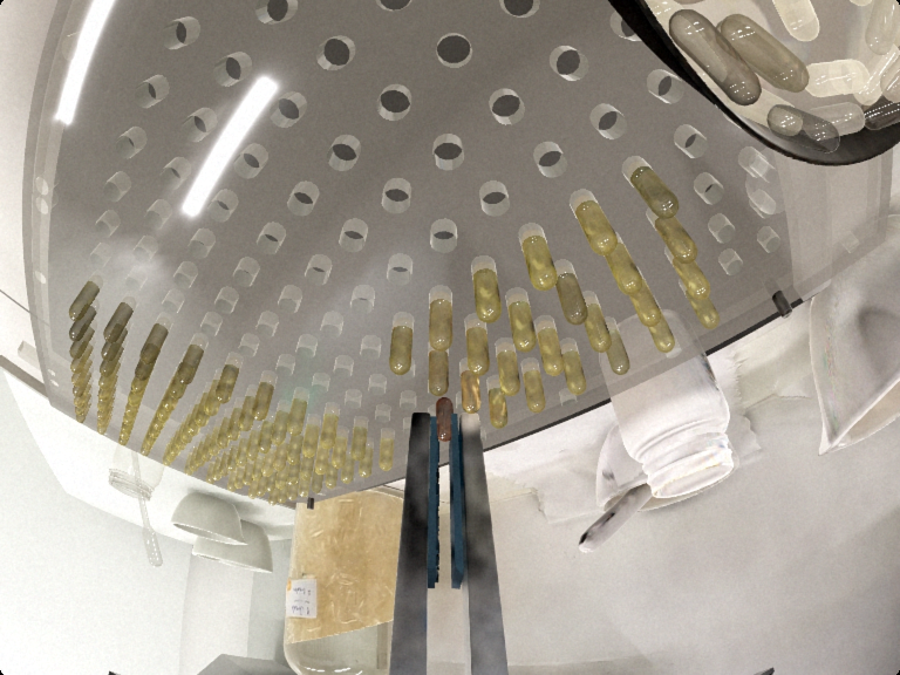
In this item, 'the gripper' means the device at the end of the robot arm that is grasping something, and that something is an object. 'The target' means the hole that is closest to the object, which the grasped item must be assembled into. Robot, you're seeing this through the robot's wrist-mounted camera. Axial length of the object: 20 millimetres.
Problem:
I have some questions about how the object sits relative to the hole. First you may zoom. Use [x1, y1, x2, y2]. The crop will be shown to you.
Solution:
[380, 360, 500, 480]
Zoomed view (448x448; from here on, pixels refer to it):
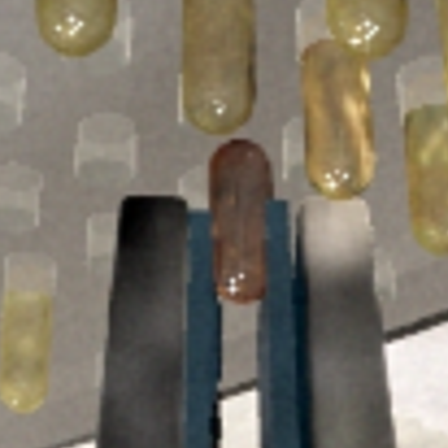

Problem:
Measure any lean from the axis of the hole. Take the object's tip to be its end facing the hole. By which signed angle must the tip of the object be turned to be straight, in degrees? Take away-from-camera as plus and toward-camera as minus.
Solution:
-20°

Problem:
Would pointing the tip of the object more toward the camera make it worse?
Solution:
No

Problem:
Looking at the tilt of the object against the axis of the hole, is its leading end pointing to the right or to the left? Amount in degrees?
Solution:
1° left

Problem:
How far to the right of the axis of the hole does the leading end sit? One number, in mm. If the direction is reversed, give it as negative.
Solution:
+3

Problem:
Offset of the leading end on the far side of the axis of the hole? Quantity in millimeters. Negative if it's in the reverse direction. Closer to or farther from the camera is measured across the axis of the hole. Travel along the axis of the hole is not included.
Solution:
0
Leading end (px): (238, 150)
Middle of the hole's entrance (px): (212, 119)
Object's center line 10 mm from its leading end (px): (242, 220)
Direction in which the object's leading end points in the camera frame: [-0.04, -0.51, 0.86]
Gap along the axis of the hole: 3 mm
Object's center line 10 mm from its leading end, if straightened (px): (240, 242)
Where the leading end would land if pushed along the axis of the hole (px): (238, 119)
